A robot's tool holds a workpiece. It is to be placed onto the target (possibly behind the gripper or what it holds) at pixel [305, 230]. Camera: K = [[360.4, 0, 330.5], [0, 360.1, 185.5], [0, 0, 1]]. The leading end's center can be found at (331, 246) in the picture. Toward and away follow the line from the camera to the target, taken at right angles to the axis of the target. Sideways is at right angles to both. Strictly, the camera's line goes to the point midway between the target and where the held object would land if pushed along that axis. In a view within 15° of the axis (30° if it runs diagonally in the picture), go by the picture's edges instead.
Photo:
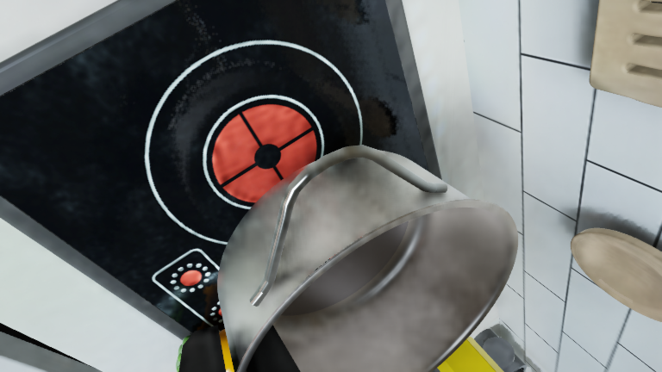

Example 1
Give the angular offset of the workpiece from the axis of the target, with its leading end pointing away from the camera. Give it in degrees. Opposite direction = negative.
-4
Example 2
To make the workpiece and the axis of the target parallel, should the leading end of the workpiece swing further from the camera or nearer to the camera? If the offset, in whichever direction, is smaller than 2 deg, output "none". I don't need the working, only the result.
Further
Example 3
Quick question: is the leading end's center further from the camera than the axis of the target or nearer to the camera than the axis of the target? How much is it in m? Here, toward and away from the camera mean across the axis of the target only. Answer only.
Nearer, 0.020 m
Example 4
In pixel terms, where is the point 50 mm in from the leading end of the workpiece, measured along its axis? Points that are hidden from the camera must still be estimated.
(391, 331)
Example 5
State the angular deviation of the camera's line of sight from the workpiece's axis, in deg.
52 deg
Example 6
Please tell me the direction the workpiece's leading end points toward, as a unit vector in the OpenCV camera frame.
[-0.46, -0.52, 0.72]
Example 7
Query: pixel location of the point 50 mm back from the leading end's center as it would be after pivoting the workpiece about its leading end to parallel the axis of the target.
(390, 327)
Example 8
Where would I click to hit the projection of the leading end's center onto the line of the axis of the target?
(336, 275)
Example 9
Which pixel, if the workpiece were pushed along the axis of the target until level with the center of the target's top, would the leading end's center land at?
(299, 202)
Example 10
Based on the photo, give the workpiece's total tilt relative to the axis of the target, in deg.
4 deg
